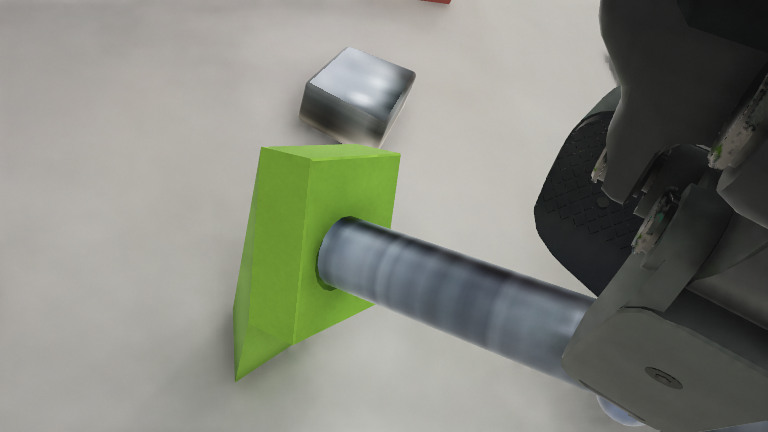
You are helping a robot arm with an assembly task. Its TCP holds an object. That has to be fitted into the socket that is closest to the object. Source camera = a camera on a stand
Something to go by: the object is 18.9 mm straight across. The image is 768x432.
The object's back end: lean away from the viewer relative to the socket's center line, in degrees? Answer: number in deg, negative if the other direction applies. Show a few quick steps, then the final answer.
Leading end at (335, 248)
50 mm back along its center line: (514, 315)
If it were straight, that would be at (516, 311)
The difference has a component of 0.0 px away from the viewer
At about 1.15 px/mm, that's 0.0 / 1.15 = 0.0 mm
Its back end leans asin(0.0 / 50) = 0° that way
=> 0
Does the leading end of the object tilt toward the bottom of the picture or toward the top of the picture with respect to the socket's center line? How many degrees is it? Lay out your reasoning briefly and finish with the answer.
Leading end at (335, 248)
50 mm back along its center line: (514, 315)
If it were straight, that would be at (516, 311)
The difference has a component of 4.6 px toward the bottom of the picture
At about 4.65 px/mm, that's 4.6 / 4.65 = 1.0 mm
Its back end leans asin(1.0 / 50) = 1° that way, so its leading end points toward the top of the picture
=> 1 degree up
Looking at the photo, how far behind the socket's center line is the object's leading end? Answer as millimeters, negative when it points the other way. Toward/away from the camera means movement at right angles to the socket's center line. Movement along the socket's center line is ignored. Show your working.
Leading end at (335, 248), socket at (339, 255)
Gap along the axis ≈ 0.2 mm
Pushed straight in, it lands at (335, 248)
Its miss has a component of 6.4 px toward the viewer
Scale that way ≈ 2.1 px/mm
Offset = 6.4 / 2.1 = 3.0 mm
=> -3.0
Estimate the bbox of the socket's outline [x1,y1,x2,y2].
[314, 221, 361, 290]
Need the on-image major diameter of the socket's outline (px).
73
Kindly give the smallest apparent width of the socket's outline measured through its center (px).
41
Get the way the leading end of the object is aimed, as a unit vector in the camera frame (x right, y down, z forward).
[-0.82, -0.26, 0.51]
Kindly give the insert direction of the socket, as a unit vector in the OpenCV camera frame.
[-0.83, -0.24, 0.51]
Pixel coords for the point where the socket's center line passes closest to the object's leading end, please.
(339, 256)
